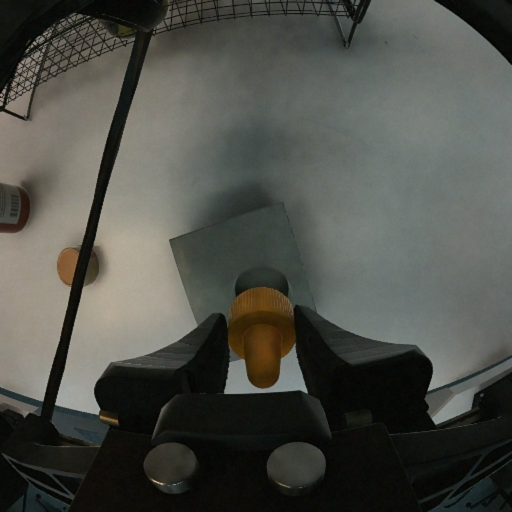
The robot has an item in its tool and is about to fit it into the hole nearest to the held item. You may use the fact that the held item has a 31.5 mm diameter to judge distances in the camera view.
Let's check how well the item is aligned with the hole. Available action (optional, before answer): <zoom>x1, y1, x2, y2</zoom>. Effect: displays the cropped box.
<zoom>170, 210, 370, 410</zoom>
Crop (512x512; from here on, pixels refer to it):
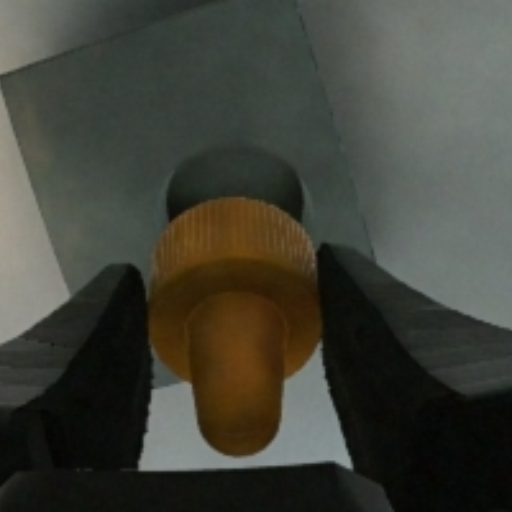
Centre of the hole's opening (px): (234, 223)
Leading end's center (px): (233, 269)
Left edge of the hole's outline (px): (153, 222)
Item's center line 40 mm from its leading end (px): (238, 414)
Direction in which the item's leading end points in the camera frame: [0.00, -0.32, 0.95]
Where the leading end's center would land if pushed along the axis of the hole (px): (234, 238)
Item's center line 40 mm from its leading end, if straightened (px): (230, 347)
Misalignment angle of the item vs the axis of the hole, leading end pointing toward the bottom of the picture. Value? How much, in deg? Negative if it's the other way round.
-16
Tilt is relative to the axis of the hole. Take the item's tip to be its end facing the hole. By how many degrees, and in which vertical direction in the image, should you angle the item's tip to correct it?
16° down
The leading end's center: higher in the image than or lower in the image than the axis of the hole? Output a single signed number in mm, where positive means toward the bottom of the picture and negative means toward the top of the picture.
3.5
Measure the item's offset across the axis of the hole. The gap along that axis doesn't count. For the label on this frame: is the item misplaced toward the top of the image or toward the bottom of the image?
Bottom
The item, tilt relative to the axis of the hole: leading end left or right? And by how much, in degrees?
Left, 2°
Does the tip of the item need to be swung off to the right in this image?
Yes.
